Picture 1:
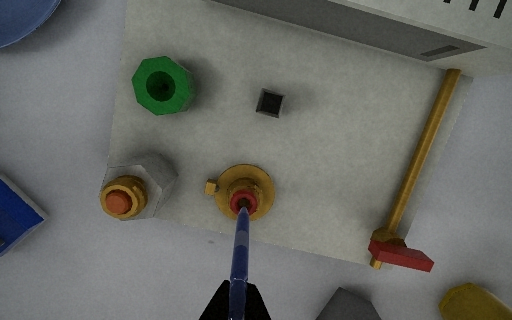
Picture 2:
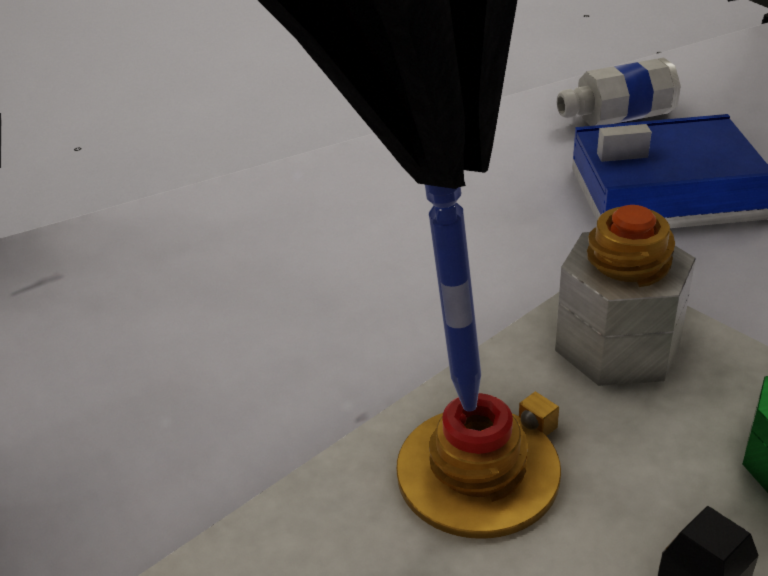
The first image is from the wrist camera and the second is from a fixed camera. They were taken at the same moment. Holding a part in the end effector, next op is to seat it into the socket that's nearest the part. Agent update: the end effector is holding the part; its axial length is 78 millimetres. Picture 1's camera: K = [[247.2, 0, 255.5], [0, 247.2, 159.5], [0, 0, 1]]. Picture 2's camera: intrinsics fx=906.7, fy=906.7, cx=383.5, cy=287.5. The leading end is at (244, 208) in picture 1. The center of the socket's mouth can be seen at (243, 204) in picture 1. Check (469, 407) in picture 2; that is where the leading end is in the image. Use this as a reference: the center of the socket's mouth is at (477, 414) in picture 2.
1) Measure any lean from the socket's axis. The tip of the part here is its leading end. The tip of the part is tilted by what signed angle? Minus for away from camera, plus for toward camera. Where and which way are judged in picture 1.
+6°

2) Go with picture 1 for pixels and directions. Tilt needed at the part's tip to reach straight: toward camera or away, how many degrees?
Away, 6°

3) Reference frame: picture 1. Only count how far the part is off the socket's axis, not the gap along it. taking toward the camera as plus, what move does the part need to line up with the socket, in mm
+2.0 mm

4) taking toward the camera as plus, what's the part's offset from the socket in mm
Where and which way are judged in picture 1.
-2.0 mm
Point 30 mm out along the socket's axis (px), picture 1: (241, 227)
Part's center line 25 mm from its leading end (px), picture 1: (242, 232)
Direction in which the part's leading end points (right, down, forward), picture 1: [-0.01, -0.33, 0.95]
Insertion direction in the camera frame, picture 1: [-0.01, -0.22, 0.97]
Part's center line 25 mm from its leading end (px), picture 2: (460, 329)
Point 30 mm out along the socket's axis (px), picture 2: (477, 324)
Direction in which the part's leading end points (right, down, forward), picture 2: [0.14, 0.82, 0.55]
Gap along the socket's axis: 1.7 mm
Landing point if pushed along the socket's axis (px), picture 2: (469, 412)
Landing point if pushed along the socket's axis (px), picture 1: (244, 207)

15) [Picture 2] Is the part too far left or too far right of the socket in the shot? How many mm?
Left, 1.9 mm

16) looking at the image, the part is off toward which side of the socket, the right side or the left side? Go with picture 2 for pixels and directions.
the left side
